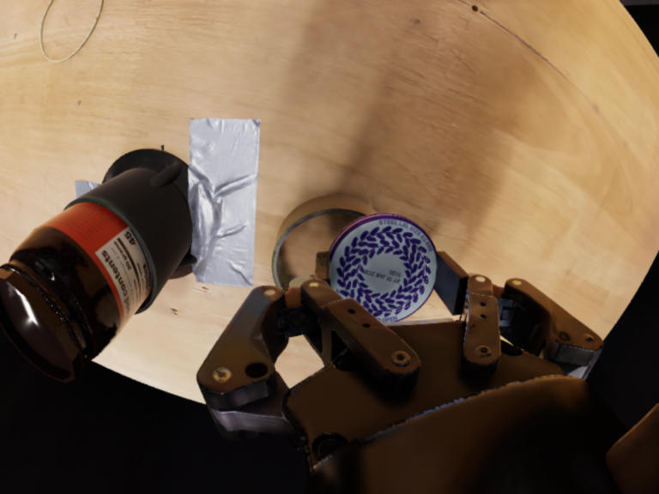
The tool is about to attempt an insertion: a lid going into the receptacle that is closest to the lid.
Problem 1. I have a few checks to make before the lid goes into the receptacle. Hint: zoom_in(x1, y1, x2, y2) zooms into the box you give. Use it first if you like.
zoom_in(220, 80, 510, 370)
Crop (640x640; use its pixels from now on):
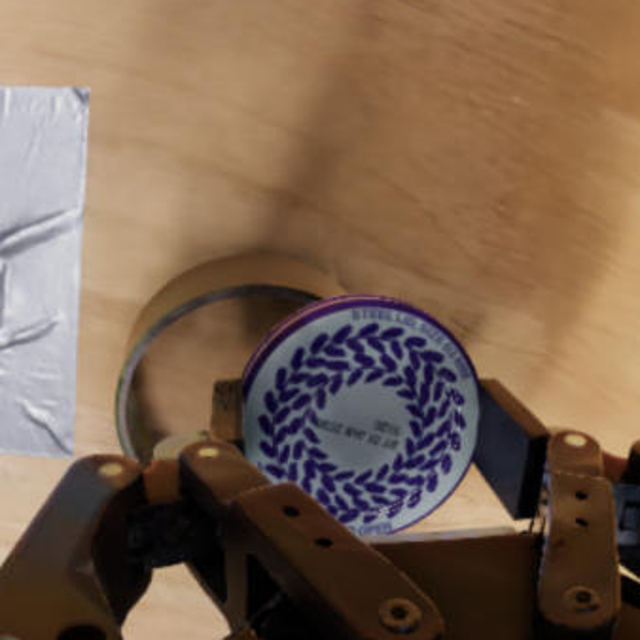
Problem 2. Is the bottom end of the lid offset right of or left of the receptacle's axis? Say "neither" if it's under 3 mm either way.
right
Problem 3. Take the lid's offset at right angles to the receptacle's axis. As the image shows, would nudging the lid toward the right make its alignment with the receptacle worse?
Yes
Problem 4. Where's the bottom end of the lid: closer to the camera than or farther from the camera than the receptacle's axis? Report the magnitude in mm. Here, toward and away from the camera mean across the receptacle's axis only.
closer, 4.1 mm
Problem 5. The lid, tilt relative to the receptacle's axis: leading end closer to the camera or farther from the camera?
farther
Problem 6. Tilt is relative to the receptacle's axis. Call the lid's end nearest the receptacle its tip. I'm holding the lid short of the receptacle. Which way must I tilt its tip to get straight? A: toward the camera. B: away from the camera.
A
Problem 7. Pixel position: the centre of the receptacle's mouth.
(254, 419)
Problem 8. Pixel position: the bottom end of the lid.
(358, 417)
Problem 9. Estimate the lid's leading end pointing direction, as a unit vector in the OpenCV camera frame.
[-0.02, -0.24, 0.97]
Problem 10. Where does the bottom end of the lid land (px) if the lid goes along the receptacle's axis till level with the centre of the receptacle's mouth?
(345, 385)
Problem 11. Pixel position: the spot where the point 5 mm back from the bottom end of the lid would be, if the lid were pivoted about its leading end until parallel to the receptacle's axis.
(361, 427)
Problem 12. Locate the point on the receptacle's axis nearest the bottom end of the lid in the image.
(258, 454)
